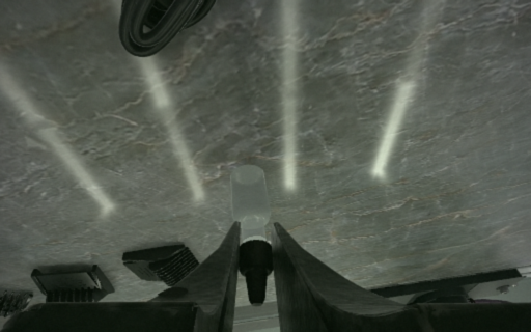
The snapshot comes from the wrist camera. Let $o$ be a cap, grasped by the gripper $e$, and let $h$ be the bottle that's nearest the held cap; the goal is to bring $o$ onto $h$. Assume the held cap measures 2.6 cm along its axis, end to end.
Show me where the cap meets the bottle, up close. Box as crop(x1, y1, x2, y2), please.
crop(200, 190, 330, 320)
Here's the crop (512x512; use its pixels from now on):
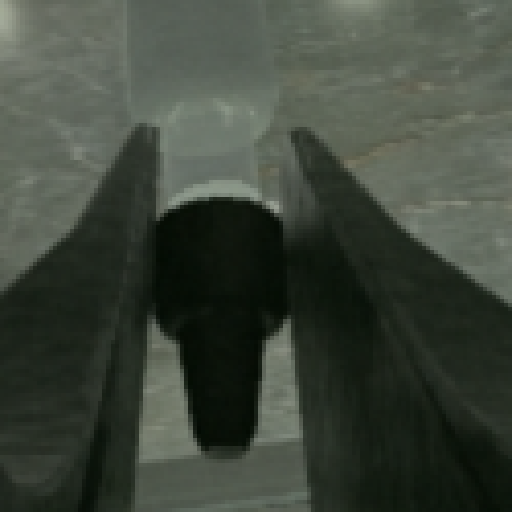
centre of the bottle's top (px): (214, 204)
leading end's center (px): (218, 227)
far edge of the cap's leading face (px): (221, 256)
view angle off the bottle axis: 63°
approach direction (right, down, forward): [-0.12, -0.74, 0.66]
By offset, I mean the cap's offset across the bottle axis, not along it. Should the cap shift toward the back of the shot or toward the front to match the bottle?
Toward the back
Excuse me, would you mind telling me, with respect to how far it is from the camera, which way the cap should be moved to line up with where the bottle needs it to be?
Farther from the camera
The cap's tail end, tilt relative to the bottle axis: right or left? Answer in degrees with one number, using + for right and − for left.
-4
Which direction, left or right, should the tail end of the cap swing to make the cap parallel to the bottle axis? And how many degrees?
right, 4°
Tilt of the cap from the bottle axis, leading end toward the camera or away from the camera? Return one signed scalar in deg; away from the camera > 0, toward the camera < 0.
1
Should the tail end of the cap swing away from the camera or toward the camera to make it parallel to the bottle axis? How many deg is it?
away, 1°
